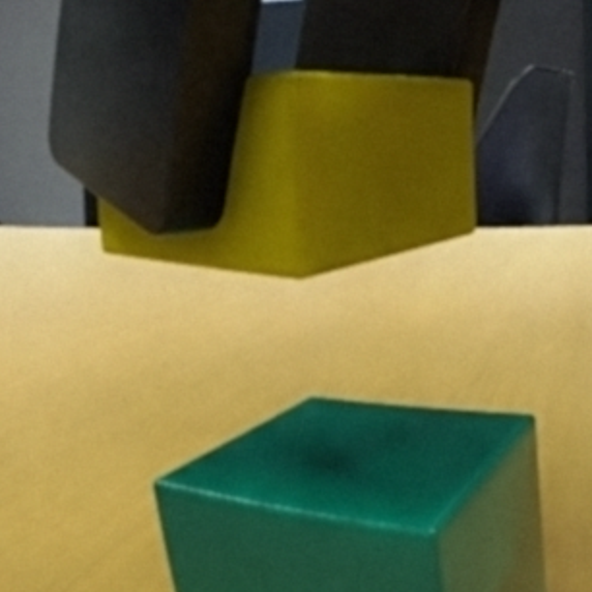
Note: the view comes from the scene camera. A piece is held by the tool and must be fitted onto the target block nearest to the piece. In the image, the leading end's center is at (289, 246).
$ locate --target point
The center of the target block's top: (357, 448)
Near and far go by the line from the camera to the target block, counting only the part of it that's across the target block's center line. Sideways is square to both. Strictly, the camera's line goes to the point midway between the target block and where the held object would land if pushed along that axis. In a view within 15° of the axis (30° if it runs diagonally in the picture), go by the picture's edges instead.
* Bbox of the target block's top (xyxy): [146, 393, 538, 532]
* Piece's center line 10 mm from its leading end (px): (284, 137)
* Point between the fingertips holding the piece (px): (260, 176)
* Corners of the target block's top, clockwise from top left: (146, 479), (309, 393), (538, 411), (435, 532)
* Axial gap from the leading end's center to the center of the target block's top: 19.2 mm
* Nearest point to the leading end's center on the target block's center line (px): (341, 246)
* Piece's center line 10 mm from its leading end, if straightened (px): (285, 137)
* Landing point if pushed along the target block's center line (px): (307, 444)

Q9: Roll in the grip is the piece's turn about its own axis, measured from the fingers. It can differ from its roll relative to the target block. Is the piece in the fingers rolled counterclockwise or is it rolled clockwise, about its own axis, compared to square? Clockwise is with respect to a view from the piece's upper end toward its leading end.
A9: Counterclockwise

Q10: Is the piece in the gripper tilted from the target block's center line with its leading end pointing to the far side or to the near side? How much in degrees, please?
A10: Far side, 2.2 degrees

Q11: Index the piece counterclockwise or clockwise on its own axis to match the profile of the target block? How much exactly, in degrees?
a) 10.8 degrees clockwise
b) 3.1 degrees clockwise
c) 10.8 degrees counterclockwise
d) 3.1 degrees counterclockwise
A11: c

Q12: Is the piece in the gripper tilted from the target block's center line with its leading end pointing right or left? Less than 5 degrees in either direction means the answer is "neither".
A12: neither

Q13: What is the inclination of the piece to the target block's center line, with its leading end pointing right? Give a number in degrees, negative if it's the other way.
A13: 0.5

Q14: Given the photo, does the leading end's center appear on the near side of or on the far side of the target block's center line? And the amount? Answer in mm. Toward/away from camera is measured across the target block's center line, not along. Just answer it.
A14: Far side, 2.2 mm
